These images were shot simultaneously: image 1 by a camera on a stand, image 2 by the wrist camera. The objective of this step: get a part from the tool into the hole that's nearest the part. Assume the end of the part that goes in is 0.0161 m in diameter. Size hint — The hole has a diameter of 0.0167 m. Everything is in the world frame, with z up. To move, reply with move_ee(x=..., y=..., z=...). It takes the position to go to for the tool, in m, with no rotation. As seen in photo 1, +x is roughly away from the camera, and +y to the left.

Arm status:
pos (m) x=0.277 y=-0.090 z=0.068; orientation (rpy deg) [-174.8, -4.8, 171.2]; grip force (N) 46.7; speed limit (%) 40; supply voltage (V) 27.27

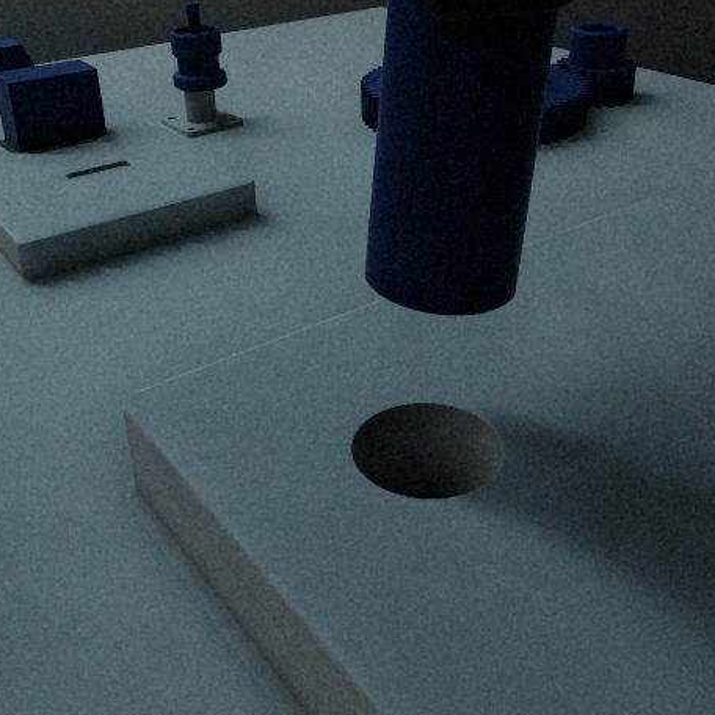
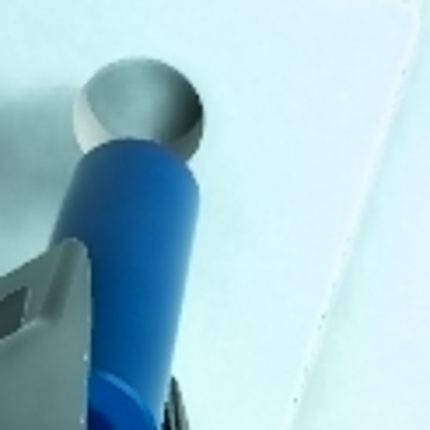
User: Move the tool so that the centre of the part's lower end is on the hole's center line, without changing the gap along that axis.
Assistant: move_ee(x=0.274, y=-0.089, z=0.068)
